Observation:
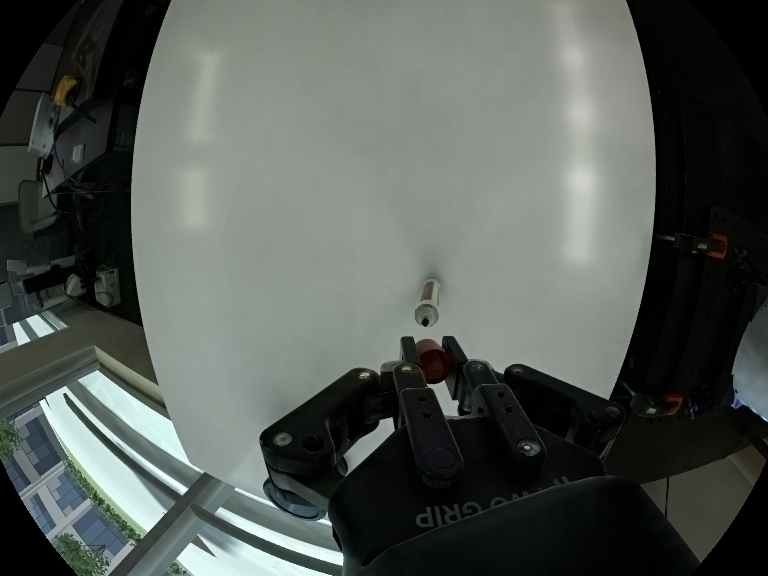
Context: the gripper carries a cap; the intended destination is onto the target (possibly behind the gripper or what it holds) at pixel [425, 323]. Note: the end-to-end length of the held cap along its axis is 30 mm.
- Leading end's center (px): x=426, y=353
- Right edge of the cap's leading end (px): x=440, y=354
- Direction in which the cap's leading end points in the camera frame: [-0.01, -0.07, 1.00]
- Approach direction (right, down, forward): [0.20, -0.23, 0.95]
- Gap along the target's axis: 21.6 mm
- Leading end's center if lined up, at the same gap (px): x=422, y=336
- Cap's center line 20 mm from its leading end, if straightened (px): x=423, y=369
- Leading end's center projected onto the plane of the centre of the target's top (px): x=428, y=339
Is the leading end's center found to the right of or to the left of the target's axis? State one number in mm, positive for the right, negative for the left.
3.8
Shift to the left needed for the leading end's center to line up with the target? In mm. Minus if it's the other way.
3.8
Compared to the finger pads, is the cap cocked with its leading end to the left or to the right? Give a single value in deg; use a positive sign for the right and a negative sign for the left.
1
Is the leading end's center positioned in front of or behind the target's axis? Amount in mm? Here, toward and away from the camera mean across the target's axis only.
10.4 mm behind
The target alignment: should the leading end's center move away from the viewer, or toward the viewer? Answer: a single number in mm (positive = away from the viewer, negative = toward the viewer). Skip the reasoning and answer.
-10.4
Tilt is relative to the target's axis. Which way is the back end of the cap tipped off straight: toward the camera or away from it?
The back end is tipped toward the camera.
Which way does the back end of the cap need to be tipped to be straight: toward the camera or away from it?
The back end needs to be tipped away from the camera.
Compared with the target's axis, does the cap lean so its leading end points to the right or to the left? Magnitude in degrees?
11 degrees left
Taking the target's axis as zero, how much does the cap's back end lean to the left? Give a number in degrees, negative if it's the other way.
-11
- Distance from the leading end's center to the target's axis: 11.1 mm
